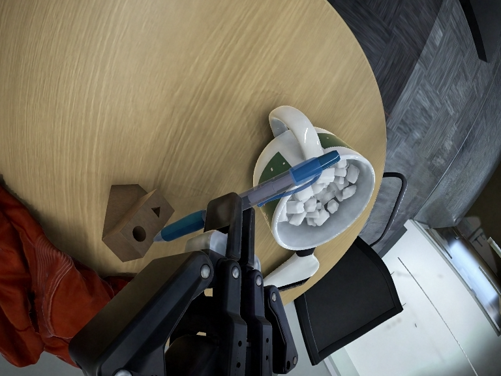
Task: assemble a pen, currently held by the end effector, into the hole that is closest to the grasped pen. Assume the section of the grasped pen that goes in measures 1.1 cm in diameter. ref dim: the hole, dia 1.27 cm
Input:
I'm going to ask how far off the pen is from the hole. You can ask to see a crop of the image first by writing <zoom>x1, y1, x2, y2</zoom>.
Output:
<zoom>100, 190, 200, 290</zoom>
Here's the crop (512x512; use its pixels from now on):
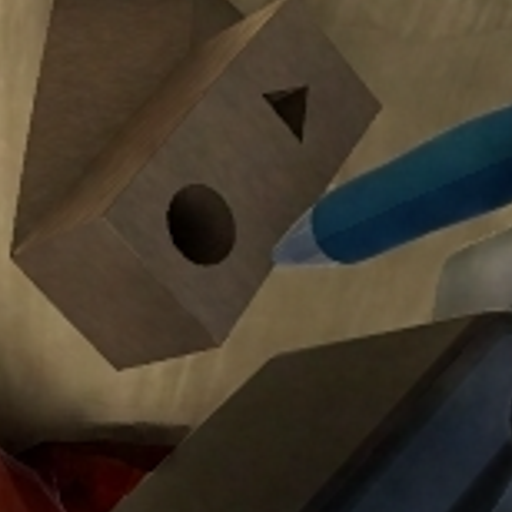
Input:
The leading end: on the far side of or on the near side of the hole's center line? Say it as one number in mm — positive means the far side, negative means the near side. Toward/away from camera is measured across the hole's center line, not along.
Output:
2.3
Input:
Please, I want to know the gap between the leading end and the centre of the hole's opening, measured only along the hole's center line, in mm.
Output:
11.5 mm
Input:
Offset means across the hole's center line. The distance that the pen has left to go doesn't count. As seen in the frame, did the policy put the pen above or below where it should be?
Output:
Below
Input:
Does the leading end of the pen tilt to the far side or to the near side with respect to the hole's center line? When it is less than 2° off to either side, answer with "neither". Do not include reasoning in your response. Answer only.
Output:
Near side
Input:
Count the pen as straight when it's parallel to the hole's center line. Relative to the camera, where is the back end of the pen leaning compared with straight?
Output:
Away from the camera
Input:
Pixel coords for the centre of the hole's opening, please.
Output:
(202, 224)
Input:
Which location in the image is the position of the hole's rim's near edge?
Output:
(170, 235)
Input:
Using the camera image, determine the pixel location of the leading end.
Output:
(274, 259)
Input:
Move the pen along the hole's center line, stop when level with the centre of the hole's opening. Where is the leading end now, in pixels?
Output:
(231, 273)
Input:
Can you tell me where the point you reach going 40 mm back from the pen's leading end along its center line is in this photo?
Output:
(467, 172)
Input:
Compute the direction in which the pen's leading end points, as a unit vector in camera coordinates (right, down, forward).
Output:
[-0.85, 0.40, 0.34]
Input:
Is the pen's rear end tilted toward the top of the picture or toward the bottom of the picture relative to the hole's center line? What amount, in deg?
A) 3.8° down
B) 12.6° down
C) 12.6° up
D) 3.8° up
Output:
D
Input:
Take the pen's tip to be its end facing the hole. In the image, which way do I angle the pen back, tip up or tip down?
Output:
Tip up
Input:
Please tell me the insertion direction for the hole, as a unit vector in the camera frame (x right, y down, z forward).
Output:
[-0.84, 0.33, 0.42]
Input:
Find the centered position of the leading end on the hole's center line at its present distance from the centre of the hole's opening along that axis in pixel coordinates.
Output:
(243, 208)
